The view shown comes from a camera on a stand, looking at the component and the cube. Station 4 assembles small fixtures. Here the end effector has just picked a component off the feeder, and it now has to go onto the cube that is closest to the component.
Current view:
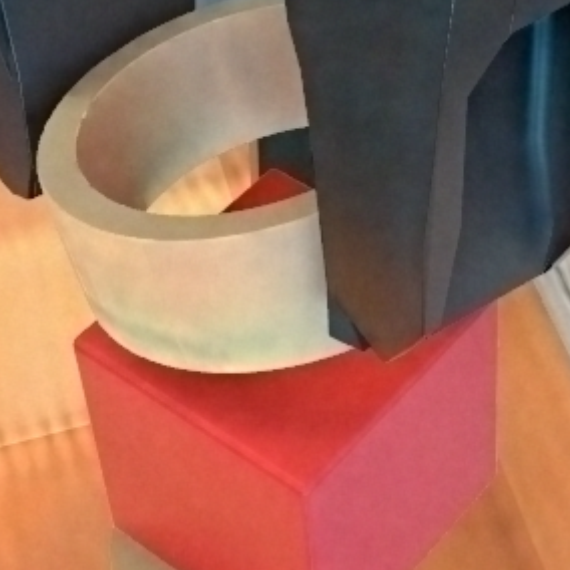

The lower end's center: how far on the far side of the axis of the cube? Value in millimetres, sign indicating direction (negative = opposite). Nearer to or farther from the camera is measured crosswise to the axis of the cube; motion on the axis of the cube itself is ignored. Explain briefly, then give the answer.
Lower end at (293, 226), cube at (287, 314)
Gap along the axis ≈ 5.5 mm
Pushed straight on, it lands at (297, 264)
Its miss has a component of 48.2 px to the far side
Scale that way ≈ 7.81 px/mm
Offset = 48.2 / 7.81 = 6.2 mm
So: 6.2

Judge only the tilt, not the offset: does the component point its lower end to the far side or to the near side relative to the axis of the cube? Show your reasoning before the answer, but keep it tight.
Lower end at (293, 226)
10 mm back along its center line: (267, 142)
If it were straight, that would be at (285, 151)
The difference has a component of 13.9 px to the far side
At about 7.53 px/mm, that's 13.9 / 7.53 = 1.8 mm
Its tail end leans asin(1.8 / 10) = 10° that way, so its lower end points to the near side
So: near side
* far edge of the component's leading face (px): (285, 112)
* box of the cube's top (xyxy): [65, 161, 503, 497]
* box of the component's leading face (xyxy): [85, 103, 502, 373]
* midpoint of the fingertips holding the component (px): (274, 219)
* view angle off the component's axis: 55°
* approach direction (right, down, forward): [0.00, 0.73, 0.68]
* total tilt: 14°
